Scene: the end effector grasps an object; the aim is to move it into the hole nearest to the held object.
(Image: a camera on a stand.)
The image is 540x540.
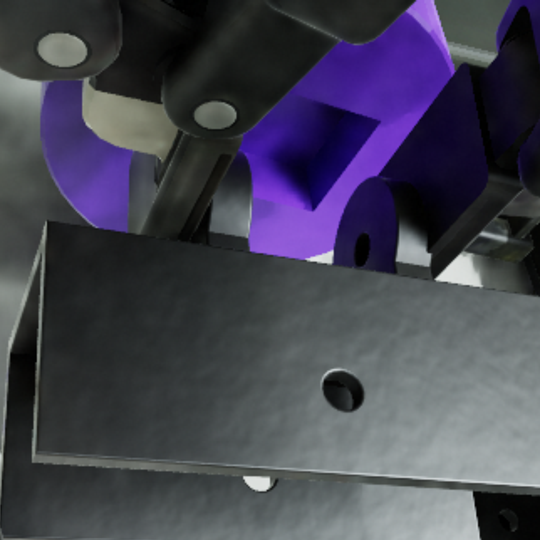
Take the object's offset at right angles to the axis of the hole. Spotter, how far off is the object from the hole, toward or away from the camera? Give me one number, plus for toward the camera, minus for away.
+6.7 mm

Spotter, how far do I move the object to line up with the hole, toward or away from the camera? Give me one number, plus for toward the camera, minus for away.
-6.7 mm

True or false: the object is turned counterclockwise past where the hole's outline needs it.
True

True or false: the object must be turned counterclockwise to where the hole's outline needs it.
False

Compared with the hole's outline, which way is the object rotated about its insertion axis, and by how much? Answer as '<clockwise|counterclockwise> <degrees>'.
counterclockwise 6

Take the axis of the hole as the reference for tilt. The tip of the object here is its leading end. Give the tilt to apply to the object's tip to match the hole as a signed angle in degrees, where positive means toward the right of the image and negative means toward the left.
-4°

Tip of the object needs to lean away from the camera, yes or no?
Yes

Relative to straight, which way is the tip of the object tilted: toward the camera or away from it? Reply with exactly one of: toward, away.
toward

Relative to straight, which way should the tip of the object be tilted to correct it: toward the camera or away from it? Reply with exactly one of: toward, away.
away

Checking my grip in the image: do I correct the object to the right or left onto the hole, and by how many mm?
Left, 5.1 mm

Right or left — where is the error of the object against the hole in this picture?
Right

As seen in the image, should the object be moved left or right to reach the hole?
Left
